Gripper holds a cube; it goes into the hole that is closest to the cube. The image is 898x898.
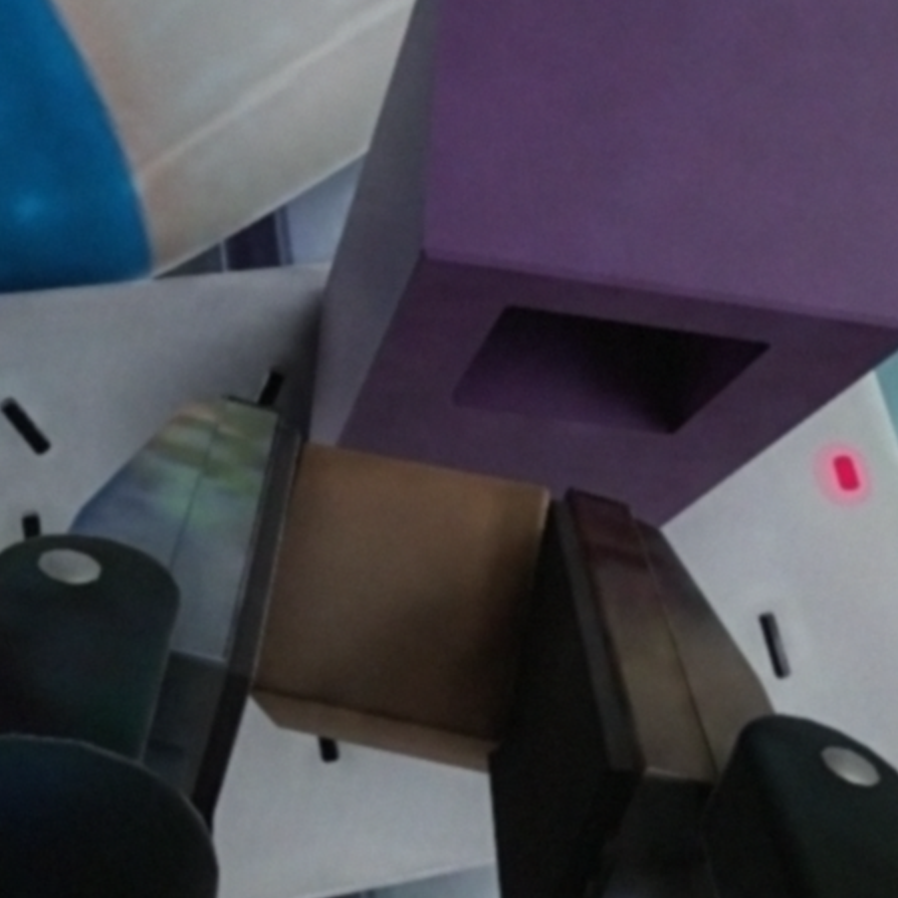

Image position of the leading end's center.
x=429, y=501

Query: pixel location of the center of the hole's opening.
x=597, y=376

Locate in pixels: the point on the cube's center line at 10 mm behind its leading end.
x=403, y=617

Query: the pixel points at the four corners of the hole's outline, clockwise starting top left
x=506, y=304, x=773, y=343, x=672, y=434, x=445, y=404

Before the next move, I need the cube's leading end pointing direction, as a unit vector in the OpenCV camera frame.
[0.22, -0.91, 0.36]

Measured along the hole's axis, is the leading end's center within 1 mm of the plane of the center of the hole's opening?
no

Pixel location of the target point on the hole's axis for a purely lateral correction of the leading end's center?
x=595, y=489

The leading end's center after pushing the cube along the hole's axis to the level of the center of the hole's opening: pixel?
x=436, y=392

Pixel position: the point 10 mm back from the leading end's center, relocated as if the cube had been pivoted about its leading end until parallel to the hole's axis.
x=421, y=619

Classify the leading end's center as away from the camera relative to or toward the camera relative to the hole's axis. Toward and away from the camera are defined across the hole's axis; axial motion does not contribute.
away

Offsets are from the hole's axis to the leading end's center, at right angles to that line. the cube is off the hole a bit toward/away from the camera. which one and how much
away, 5 mm

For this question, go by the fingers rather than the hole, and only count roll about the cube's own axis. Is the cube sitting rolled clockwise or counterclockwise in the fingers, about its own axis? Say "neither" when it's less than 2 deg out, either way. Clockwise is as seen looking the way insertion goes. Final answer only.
counterclockwise

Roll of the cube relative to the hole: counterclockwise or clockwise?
counterclockwise

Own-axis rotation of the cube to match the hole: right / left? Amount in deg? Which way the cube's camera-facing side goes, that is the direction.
14 deg right
